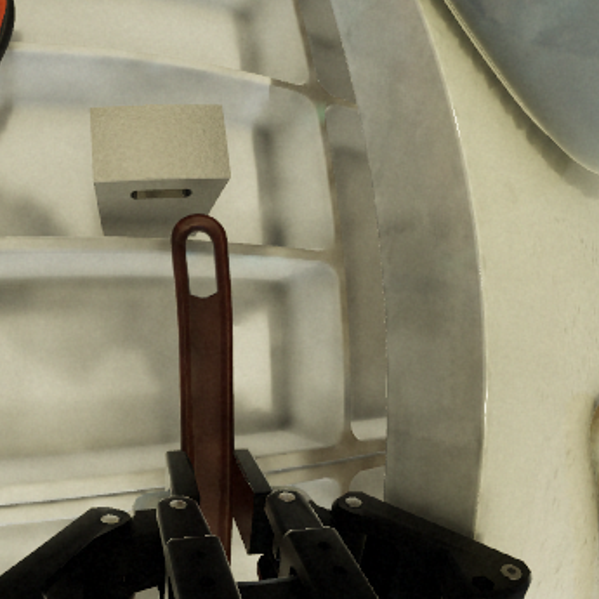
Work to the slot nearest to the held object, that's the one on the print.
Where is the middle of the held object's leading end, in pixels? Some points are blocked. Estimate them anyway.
(196, 214)
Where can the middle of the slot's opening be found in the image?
(161, 194)
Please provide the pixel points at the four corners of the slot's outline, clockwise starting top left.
(130, 190), (193, 188), (190, 197), (130, 199)
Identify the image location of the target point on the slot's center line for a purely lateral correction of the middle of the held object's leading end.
(163, 214)
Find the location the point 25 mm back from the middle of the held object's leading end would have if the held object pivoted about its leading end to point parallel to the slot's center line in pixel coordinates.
(202, 283)
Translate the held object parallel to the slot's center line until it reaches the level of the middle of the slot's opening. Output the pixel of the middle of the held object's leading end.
(194, 193)
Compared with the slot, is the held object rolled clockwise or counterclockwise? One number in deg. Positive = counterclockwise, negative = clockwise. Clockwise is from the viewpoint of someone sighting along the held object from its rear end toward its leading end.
8.4
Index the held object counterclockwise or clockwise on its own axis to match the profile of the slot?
Clockwise
